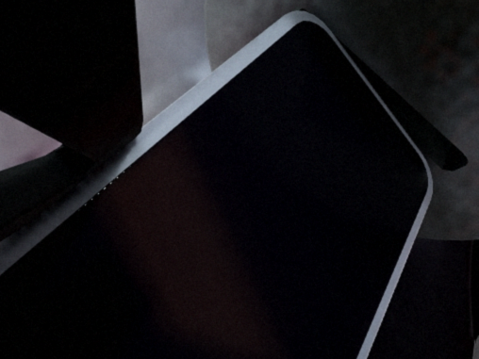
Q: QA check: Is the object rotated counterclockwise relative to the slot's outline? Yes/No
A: No
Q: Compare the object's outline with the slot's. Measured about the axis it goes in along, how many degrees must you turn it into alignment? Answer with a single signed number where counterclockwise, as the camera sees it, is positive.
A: +11 degrees
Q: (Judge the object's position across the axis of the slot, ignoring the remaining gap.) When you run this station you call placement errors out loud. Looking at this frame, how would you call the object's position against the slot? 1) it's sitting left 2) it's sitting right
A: 1
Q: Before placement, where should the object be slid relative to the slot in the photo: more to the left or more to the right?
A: It should be slid more to the right.
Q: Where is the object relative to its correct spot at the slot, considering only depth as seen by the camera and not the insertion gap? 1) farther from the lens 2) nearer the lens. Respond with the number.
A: 1
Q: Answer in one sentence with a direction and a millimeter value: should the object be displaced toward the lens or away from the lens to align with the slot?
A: It should be displaced 1.8 mm toward the lens.
